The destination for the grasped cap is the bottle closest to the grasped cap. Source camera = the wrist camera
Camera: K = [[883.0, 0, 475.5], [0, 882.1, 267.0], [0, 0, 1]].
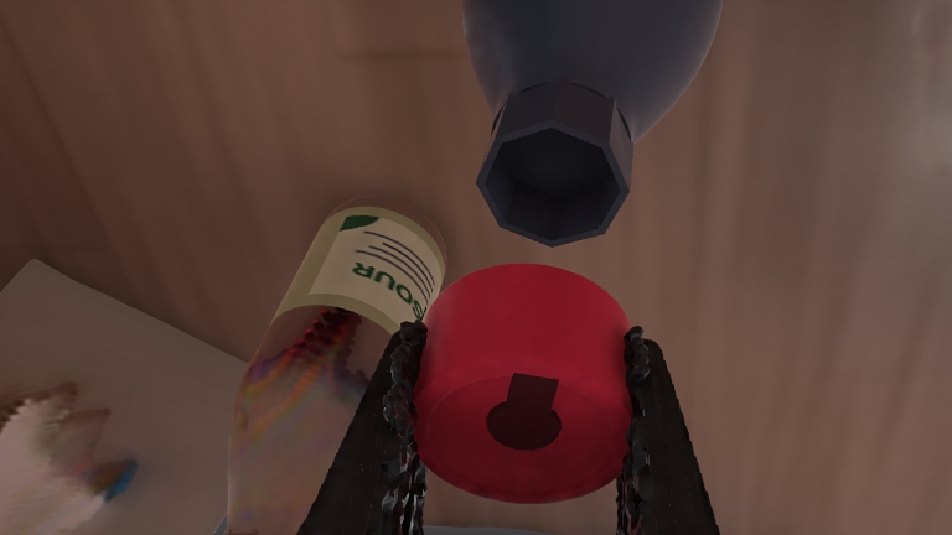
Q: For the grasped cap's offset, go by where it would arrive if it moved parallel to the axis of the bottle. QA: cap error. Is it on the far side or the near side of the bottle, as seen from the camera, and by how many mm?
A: Far side, 7.2 mm
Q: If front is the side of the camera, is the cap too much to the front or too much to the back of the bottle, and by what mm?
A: Too much to the back, 7.2 mm.
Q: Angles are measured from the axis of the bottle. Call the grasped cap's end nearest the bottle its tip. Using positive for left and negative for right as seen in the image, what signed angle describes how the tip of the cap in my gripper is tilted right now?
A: 5°
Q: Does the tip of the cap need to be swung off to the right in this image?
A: Yes.
